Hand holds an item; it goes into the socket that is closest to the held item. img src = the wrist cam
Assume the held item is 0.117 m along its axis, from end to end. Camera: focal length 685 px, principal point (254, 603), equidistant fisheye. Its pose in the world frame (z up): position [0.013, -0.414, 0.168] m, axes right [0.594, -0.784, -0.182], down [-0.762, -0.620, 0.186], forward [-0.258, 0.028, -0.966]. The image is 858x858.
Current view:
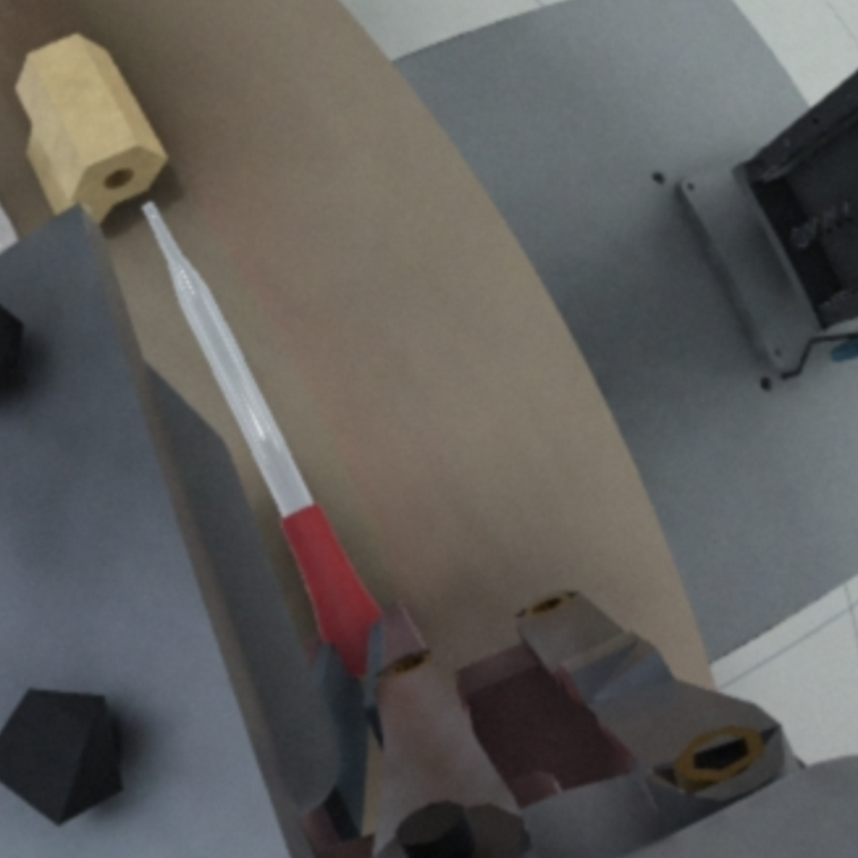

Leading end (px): (147, 206)
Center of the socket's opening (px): (118, 178)
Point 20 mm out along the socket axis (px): (151, 243)
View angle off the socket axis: 58°
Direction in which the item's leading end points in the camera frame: [-0.43, -0.90, -0.11]
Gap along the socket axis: 10.3 mm
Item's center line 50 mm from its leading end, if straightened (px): (240, 391)
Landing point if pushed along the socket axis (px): (131, 173)
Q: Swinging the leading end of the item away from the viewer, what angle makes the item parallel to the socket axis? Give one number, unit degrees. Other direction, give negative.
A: 1
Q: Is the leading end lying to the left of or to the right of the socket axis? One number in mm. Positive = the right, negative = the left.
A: 3.1
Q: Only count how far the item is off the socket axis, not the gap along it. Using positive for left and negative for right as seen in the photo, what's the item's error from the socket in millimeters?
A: -3.1 mm
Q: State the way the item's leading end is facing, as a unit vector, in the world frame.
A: [0.46, 0.89, 0.02]
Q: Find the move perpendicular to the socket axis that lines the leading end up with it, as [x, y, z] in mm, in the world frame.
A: [-2.7, 1.4, 0.8]
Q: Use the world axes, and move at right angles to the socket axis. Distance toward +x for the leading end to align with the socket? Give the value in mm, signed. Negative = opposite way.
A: -2.7
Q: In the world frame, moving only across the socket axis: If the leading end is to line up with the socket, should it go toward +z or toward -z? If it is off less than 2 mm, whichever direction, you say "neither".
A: neither
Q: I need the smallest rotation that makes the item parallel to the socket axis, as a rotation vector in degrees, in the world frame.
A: [-1, 0, 0]
